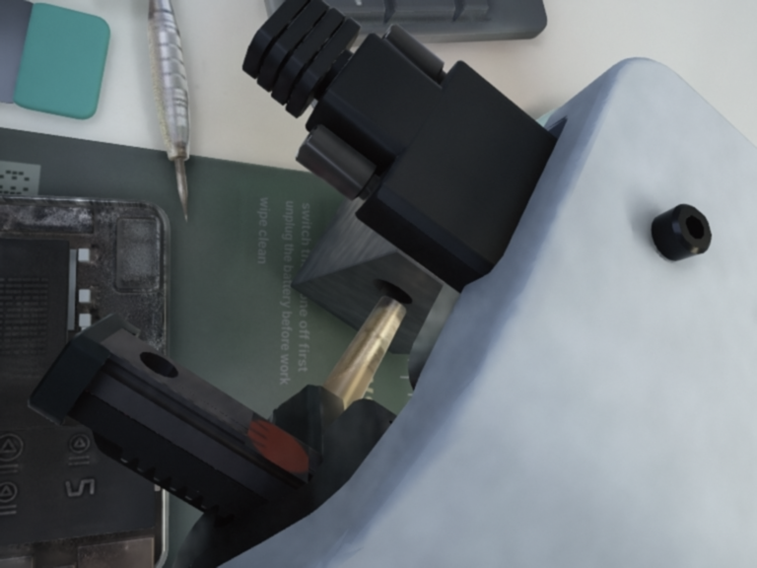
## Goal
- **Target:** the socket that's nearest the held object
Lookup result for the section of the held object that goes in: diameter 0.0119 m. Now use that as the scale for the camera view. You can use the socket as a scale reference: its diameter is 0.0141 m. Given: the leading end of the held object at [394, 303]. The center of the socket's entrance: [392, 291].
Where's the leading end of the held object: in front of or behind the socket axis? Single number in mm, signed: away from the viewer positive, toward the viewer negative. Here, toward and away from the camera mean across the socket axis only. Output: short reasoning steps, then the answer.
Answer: Leading end at [394, 303], socket at [392, 291]
Gap along the axis ≈ 2.6 mm
Pushed straight in, it lands at [398, 296]
Its miss has a component of 1.9 px away from the viewer
Scale that way ≈ 0.93 px/mm
Offset = 1.9 / 0.93 = 2.0 mm
So: 2.0
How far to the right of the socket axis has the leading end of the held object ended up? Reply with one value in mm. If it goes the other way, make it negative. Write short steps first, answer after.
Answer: Leading end at [394, 303], socket at [392, 291]
Gap along the axis ≈ 2.6 mm
Pushed straight in, it lands at [398, 296]
Its miss has a component of 7.7 px to the right
Scale that way ≈ 3.2 px/mm
Offset = 7.7 / 3.2 = 2.4 mm
So: 2.4
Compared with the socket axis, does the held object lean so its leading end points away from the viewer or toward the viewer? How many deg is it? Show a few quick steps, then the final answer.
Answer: If it were straight, the held object would be seen about 74° from end-on
It's seen about 73° from end-on
Its tail end leans 74 - 73 = 1° toward the viewer, so its leading end points away from the viewer
So: 1° away
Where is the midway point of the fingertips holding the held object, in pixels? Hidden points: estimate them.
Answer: [326, 413]
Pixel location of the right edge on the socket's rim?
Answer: [412, 302]
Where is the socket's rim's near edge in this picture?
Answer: [395, 285]
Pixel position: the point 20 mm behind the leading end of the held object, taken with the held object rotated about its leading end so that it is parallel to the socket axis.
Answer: [363, 359]
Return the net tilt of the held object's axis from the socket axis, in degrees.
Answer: 2
